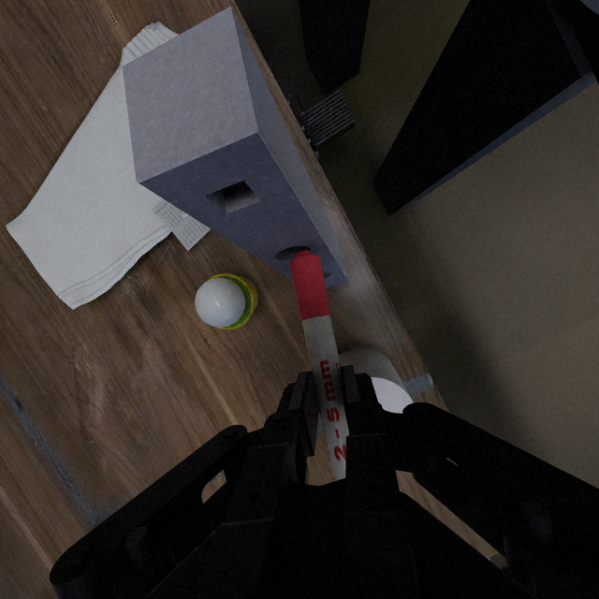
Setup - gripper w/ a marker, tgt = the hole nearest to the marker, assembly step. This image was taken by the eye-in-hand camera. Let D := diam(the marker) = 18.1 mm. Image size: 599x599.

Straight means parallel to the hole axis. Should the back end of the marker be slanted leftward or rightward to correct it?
It should be slanted rightward.

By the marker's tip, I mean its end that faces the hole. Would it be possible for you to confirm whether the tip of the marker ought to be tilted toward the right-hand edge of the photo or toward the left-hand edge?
It ought to be tilted toward the left-hand edge.

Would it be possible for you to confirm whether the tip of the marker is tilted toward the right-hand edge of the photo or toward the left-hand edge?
It is tilted toward the right-hand edge.

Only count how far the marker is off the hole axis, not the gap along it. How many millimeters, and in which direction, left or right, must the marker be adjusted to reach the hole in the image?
5.8 mm, left

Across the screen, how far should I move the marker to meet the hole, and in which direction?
5.8 mm to the left

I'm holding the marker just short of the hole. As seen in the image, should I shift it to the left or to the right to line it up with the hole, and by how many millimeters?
To the left, 5.8 mm
